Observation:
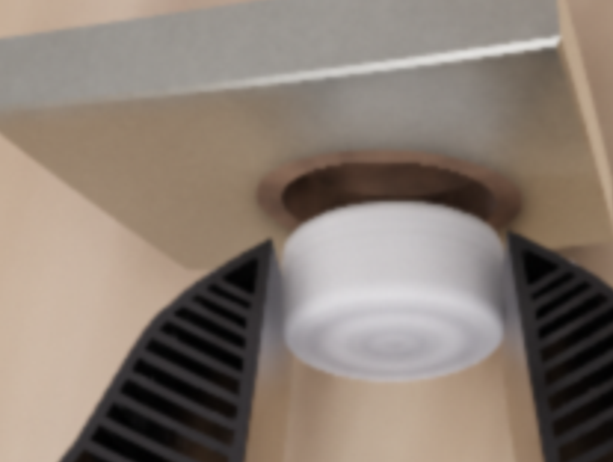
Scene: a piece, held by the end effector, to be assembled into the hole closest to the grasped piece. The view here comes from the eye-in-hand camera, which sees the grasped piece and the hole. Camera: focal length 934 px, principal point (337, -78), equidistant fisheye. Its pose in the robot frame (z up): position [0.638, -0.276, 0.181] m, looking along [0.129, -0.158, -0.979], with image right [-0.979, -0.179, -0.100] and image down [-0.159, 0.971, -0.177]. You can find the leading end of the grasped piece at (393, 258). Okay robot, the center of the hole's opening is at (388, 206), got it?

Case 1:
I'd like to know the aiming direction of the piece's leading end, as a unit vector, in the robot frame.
[0.18, -0.75, -0.64]
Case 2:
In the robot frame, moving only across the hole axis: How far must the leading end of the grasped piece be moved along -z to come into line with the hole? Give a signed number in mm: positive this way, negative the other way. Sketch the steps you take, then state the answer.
Move right ≈ -0.9 mm, along [-0.99, -0.14, -0.04]
Move farther from the camera ≈ 2.6 mm, along [-0.04, 0.49, -0.87]
z: -0.9 × -0.04 + 2.6 × -0.87 = -2.2 mm
Answer: 2.2
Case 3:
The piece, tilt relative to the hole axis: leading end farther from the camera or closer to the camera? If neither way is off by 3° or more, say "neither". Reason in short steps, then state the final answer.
If it were straight, the piece would be seen about 71° from end-on
It's seen about 60° from end-on
Its tail end leans 71 - 60 = 11° closer to the camera, so its leading end points farther from the camera
Answer: farther
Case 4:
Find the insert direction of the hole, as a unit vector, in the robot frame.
[0.14, -0.86, -0.49]
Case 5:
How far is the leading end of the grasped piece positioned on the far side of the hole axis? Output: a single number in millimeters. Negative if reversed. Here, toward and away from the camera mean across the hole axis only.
-2.6
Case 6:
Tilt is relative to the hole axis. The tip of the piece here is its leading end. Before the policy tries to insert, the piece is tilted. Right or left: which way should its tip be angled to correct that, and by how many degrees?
Right, 3 degrees
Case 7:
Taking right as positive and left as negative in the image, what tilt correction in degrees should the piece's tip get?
3°
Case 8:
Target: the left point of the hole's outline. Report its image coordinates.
(281, 201)
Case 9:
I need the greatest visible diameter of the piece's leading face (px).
219
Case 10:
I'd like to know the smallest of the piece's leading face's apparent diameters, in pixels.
107
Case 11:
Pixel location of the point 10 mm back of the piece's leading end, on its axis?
(393, 320)
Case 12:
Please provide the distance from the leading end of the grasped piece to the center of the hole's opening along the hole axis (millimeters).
9.2
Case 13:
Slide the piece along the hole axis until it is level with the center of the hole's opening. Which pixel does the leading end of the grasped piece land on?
(395, 199)
